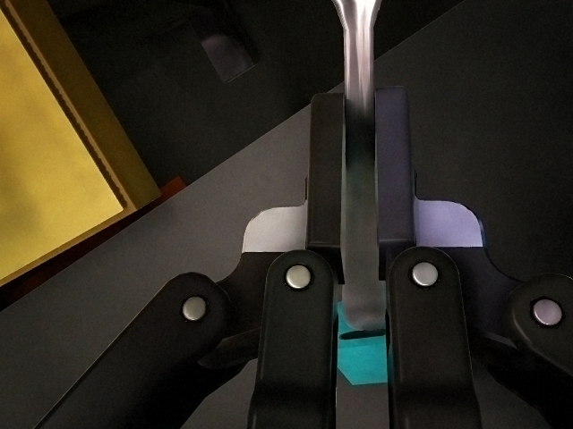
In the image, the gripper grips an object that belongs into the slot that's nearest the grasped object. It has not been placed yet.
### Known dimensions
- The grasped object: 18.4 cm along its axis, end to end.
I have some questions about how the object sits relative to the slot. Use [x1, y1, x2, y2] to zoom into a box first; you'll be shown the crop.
[260, 230, 430, 400]
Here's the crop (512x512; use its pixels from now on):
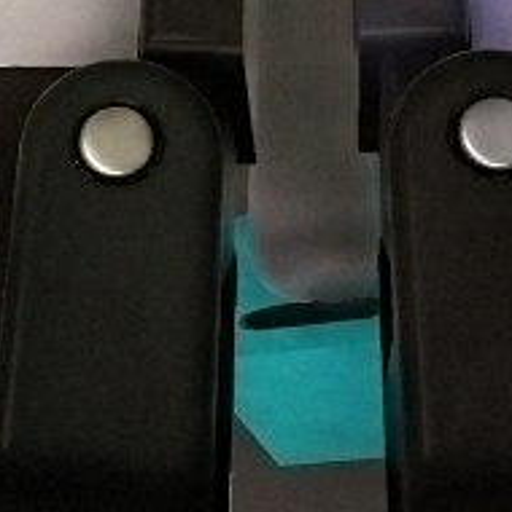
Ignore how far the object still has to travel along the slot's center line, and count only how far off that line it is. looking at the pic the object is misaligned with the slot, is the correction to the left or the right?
to the left
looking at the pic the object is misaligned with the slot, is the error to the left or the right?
to the right
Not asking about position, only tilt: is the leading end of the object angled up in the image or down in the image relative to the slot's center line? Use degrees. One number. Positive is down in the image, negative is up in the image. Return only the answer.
3
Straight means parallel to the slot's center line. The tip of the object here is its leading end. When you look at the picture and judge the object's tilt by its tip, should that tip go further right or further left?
The tip should go further right.
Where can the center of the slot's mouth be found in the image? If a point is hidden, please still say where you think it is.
[311, 312]
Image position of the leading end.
[318, 297]
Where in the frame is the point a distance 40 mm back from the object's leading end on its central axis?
[307, 88]
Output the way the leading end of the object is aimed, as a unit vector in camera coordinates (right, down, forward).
[0.13, 0.67, 0.73]
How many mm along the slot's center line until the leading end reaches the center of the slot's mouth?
3.2 mm
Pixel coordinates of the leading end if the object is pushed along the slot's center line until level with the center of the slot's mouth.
[326, 309]
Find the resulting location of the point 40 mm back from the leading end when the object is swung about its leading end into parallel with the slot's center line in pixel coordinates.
[203, 123]
